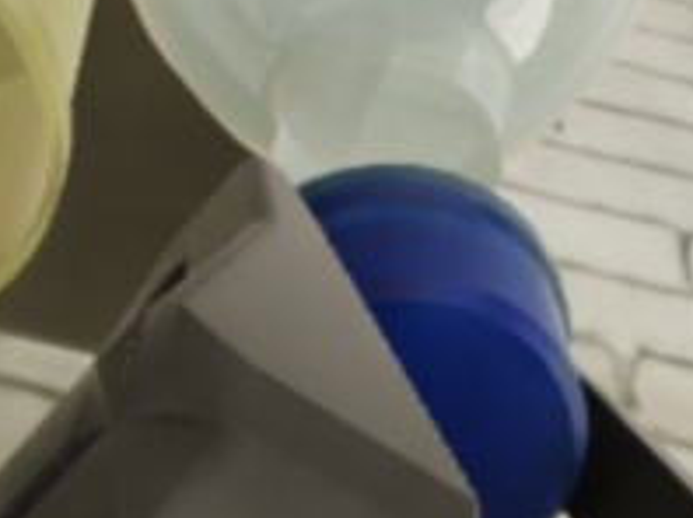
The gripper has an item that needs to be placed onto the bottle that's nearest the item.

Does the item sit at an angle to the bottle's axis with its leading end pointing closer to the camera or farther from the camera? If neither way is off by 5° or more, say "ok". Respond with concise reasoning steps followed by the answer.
If it were straight, the item would be seen about 43° from end-on
It's seen about 33° from end-on
Its tail end leans 43 - 33 = 10° closer to the camera, so its leading end points farther from the camera
Answer: Farther
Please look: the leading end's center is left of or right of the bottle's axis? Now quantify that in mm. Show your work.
Leading end at (386, 325), bottle at (387, 161)
Gap along the axis ≈ 26.4 mm
Pushed straight on, it lands at (386, 163)
Its miss has a component of 0.7 px left
Scale that way ≈ 8.81 px/mm
Offset = 0.7 / 8.81 = 0.1 mm
Answer: 0.1 mm left
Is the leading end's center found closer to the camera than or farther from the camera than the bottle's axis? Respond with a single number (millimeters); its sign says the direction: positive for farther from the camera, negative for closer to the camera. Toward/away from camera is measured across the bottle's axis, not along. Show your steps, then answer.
Leading end at (386, 325), bottle at (387, 161)
Gap along the axis ≈ 26.4 mm
Pushed straight on, it lands at (386, 163)
Its miss has a component of 1.6 px farther from the camera
Scale that way ≈ 7.1 px/mm
Offset = 1.6 / 7.1 = 0.2 mm
Answer: 0.2
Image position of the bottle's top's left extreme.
(271, 161)
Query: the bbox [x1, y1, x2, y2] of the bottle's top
[272, 65, 502, 251]
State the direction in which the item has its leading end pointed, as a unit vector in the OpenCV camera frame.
[-0.05, -0.33, 0.94]
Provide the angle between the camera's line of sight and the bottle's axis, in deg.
37
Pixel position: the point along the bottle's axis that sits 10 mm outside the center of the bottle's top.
(387, 217)
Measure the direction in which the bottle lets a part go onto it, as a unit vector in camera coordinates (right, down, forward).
[0.01, -0.50, 0.87]
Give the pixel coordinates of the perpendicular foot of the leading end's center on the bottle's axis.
(387, 323)
